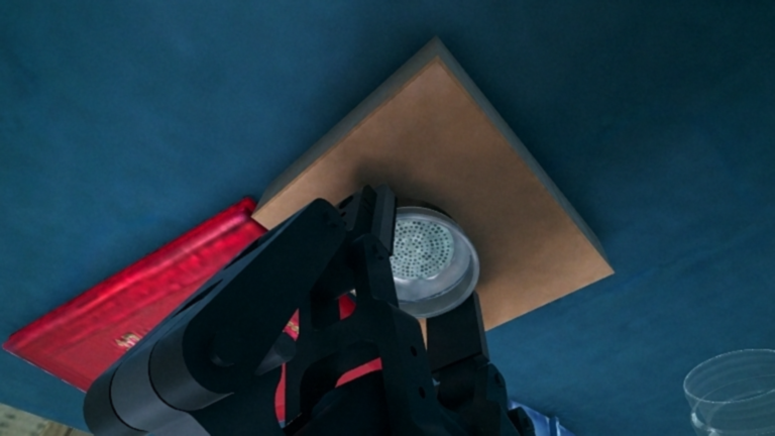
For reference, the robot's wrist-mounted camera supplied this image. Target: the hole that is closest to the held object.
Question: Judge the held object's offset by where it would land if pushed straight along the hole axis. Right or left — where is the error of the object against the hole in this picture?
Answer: Right
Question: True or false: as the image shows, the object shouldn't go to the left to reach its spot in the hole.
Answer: False
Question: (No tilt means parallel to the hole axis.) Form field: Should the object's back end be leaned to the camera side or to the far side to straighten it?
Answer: The back end should be leaned 4.5° to the far side.
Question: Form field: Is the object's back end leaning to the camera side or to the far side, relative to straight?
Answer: The back end leans 4.5° to the camera side.
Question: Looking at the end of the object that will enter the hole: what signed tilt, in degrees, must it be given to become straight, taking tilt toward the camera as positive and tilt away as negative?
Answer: 4.5°
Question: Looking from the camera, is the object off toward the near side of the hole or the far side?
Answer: Near side
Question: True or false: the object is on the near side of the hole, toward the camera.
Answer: True
